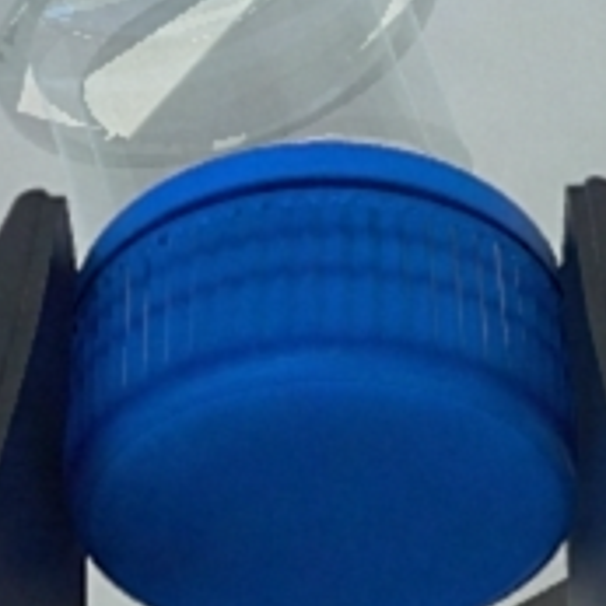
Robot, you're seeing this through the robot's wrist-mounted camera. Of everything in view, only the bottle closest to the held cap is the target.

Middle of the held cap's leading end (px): [318, 315]
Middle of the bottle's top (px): [287, 232]
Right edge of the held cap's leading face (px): [562, 275]
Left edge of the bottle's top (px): [101, 297]
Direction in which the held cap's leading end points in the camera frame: [-0.02, -0.77, 0.64]
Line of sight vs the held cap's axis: 50 deg
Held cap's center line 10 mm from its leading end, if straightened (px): [365, 452]
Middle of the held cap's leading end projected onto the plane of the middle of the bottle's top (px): [285, 220]
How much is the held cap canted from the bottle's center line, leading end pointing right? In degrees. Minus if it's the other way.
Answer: 13
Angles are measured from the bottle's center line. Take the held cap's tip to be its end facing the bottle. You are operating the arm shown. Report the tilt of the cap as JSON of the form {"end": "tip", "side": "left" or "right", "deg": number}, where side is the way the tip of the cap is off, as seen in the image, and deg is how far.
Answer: {"end": "tip", "side": "right", "deg": 13}
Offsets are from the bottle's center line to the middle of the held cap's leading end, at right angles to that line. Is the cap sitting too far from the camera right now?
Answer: No
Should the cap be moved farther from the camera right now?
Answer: Yes
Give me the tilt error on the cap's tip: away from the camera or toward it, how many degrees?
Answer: Away from the camera, 18°
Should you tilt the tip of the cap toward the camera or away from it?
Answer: toward
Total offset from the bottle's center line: 1.9 mm
